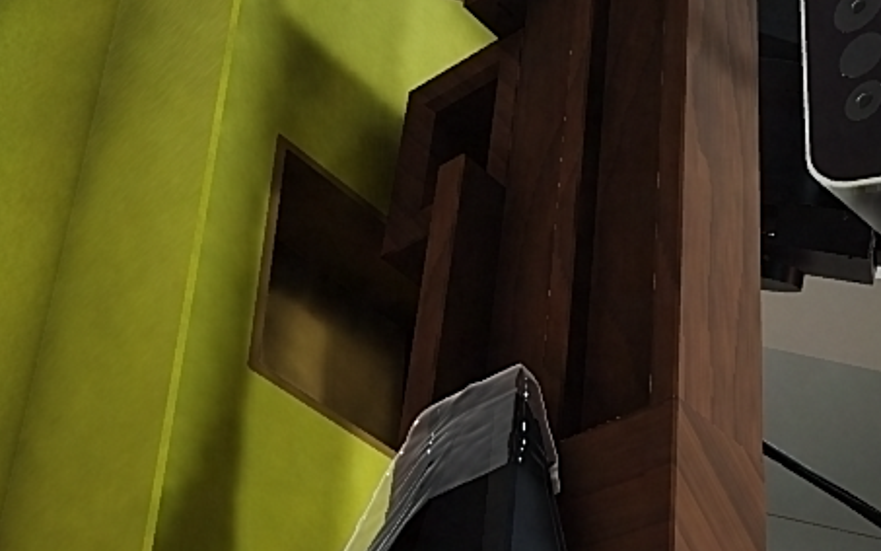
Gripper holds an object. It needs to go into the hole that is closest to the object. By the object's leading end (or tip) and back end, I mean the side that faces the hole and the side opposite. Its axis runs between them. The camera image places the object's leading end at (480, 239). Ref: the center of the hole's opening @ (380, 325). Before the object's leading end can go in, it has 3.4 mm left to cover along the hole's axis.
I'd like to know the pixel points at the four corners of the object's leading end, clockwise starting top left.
(407, 91), (566, 223), (552, 388), (378, 259)

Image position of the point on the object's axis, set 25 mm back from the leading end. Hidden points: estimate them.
(633, 161)

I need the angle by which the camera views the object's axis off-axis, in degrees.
56.0

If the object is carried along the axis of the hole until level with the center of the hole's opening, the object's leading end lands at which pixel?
(459, 250)

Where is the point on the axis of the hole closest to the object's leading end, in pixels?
(402, 314)

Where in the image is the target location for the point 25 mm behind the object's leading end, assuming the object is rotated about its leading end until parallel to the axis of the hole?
(639, 157)

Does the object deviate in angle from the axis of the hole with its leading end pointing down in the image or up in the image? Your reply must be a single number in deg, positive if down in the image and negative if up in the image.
-0.5

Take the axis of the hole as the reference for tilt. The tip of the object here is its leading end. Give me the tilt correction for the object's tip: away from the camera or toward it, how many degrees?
Toward the camera, 4.5°

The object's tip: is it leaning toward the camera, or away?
away

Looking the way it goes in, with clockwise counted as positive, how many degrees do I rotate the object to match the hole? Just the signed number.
-2.5

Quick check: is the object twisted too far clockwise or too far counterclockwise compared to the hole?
clockwise

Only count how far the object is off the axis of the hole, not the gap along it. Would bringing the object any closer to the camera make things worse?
No

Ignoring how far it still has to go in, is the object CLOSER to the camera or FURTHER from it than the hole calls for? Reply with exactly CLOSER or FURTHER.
FURTHER

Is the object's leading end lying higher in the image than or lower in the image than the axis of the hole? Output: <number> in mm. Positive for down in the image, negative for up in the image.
-3.7
